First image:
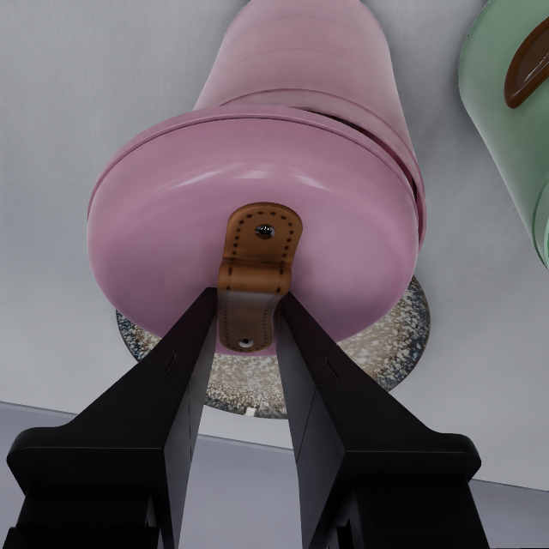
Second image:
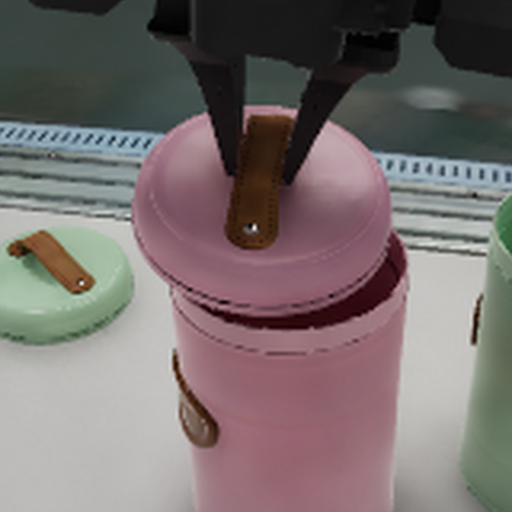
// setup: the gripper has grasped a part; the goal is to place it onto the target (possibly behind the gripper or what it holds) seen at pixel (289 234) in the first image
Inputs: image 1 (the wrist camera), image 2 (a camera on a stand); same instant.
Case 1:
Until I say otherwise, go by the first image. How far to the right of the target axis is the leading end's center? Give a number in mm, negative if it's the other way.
-12.4

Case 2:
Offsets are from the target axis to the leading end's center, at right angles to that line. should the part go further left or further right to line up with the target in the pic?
further right

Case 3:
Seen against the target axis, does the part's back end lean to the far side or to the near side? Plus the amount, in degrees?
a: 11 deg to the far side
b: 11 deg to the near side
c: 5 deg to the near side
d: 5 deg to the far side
a

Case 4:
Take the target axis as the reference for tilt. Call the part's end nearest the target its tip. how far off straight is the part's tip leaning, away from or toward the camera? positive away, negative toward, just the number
-11°

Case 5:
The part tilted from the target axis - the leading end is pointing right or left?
Left

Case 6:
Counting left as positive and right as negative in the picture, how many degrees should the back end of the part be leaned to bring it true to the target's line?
6°

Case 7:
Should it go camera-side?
No.

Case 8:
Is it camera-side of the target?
Yes.
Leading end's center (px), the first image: [254, 239]
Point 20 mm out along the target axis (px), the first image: [286, 268]
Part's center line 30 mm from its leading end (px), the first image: [253, 311]
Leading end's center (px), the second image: [261, 216]
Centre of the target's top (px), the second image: [288, 255]
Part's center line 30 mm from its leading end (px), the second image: [266, 163]
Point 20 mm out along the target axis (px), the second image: [288, 216]
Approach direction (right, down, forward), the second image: [-0.08, 0.81, 0.58]
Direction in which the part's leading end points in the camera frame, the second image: [-0.18, 0.68, 0.71]
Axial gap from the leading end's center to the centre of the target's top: 14.7 mm
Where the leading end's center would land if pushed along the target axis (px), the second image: [262, 244]
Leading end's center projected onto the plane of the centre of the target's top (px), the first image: [259, 215]

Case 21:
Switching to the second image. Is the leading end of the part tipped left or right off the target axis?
Left
